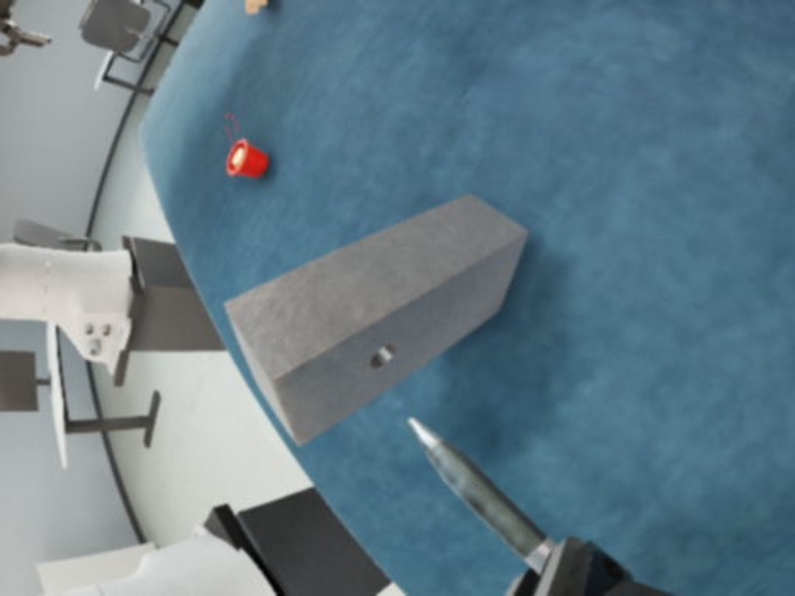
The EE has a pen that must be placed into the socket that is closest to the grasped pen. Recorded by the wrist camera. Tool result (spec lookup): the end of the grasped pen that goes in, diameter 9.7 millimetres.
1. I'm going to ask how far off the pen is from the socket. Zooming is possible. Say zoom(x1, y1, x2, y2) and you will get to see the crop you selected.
zoom(280, 320, 470, 510)
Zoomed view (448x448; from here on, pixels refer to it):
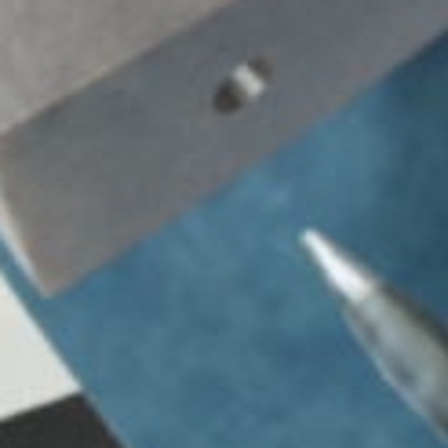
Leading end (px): (307, 236)
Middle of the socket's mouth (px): (242, 86)
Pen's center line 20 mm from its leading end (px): (408, 343)
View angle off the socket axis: 65°
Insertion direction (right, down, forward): [-0.64, -0.59, 0.49]
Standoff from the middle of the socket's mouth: 21.1 mm
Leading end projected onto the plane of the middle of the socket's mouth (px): (210, 129)

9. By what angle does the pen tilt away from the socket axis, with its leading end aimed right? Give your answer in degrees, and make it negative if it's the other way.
0

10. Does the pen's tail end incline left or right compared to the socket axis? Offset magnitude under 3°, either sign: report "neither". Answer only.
neither

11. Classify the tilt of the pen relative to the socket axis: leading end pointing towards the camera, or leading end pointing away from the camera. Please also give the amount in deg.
Away, 6°

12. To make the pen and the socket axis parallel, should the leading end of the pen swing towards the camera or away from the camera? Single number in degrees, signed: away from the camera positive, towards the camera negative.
-6
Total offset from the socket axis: 8.2 mm
